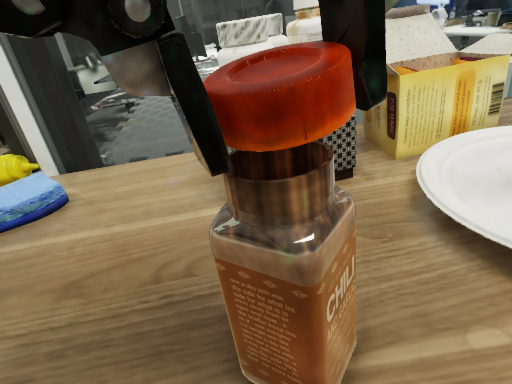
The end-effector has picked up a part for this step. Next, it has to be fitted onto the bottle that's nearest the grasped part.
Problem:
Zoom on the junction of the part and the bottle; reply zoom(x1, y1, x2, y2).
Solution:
zoom(130, 0, 370, 240)
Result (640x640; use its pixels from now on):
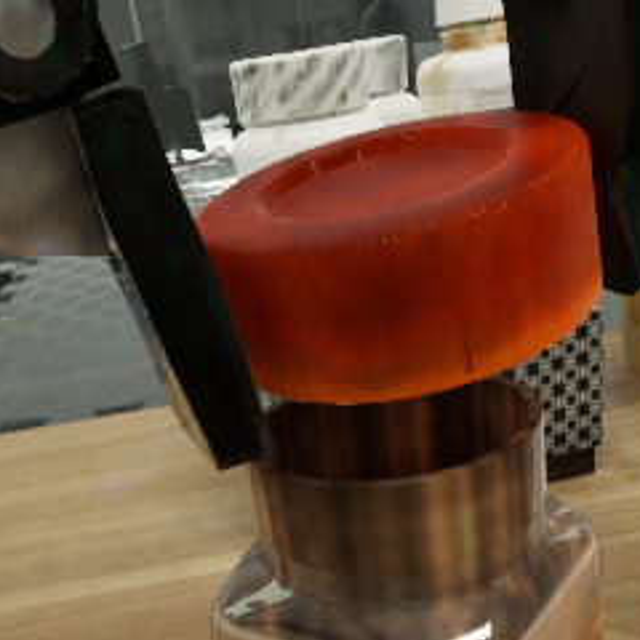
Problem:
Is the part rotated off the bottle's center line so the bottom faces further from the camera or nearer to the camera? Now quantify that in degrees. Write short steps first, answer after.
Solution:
If it were straight, the part would be seen about 75° from end-on
It's seen about 67° from end-on
Its upper end leans 75 - 67 = 8° nearer to the camera, so its bottom points further from the camera
=> 8° further
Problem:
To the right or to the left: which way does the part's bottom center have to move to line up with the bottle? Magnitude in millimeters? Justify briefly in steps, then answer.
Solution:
Bottom at (408, 308), bottle at (388, 418)
Gap along the axis ≈ 12.6 mm
Pushed straight on, it lands at (418, 406)
Its miss has a component of 31.1 px to the right
Scale that way ≈ 8.06 px/mm
Offset = 31.1 / 8.06 = 3.9 mm
=> 3.9 mm left
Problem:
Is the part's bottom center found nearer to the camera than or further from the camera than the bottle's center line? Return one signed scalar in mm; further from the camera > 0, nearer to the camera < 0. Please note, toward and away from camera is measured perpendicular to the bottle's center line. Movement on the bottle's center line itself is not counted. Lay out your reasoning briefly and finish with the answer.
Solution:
Bottom at (408, 308), bottle at (388, 418)
Gap along the axis ≈ 12.6 mm
Pushed straight on, it lands at (418, 406)
Its miss has a component of 8.0 px further from the camera
Scale that way ≈ 3.02 px/mm
Offset = 8.0 / 3.02 = 2.6 mm
=> 2.6
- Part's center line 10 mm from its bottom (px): (392, 226)
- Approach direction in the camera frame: [0.14, 0.87, 0.46]
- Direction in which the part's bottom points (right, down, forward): [0.23, 0.79, 0.56]
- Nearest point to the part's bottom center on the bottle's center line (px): (376, 318)
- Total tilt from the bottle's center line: 9°
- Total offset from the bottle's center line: 4.7 mm
